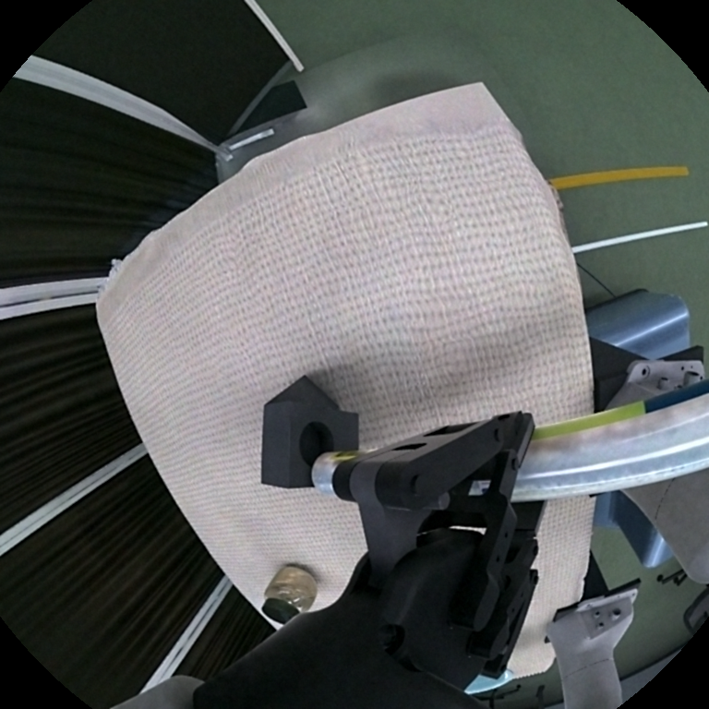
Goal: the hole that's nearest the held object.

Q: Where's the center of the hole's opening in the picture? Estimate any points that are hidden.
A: (317, 444)
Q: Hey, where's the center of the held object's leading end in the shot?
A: (329, 474)
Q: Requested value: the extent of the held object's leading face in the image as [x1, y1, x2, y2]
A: [310, 452, 346, 495]
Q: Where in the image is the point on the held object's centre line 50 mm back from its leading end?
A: (371, 474)
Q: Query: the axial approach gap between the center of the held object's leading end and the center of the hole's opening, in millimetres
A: 4.7 mm
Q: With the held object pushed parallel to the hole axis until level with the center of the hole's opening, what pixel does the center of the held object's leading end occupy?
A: (325, 473)
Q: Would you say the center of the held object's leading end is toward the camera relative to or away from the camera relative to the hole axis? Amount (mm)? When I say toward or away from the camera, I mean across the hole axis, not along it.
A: away, 10.1 mm
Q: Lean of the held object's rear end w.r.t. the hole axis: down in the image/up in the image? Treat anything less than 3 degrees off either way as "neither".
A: neither
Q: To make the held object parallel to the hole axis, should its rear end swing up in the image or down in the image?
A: down
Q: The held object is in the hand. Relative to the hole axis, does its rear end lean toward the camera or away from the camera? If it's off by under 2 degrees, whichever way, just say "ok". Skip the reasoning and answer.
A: toward
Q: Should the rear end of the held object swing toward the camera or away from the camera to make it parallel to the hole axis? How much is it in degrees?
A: away, 8.4 degrees
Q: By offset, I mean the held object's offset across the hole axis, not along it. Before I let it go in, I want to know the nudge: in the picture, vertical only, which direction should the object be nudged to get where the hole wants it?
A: Up
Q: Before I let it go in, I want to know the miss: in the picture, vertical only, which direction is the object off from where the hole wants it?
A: Down
